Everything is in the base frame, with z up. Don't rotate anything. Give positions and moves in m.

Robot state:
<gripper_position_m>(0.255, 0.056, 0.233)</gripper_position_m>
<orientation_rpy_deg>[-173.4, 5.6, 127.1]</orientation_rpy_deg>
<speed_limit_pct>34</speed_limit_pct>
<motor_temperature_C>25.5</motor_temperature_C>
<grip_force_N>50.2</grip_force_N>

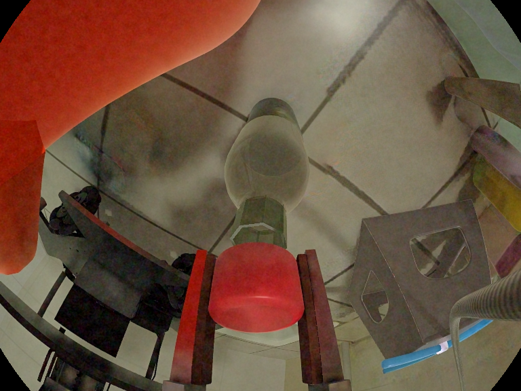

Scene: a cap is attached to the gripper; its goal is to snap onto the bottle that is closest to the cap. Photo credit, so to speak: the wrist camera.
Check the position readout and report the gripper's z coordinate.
0.233 m
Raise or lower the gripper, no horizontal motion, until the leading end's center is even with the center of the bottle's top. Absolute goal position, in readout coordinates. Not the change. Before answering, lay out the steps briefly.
Now at (0.255, 0.056, 0.233)
Move by (0.000, 0.000, -0.015)
x: 0.255 + 0.000 = 0.255
y: 0.056 + 0.000 = 0.056
z: 0.233 - 0.015 = 0.218
So: (0.255, 0.056, 0.218)
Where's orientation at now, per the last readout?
[-173.4, 5.6, 127.1]
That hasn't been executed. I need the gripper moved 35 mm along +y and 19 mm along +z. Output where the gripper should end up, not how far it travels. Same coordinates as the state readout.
(0.255, 0.091, 0.252)
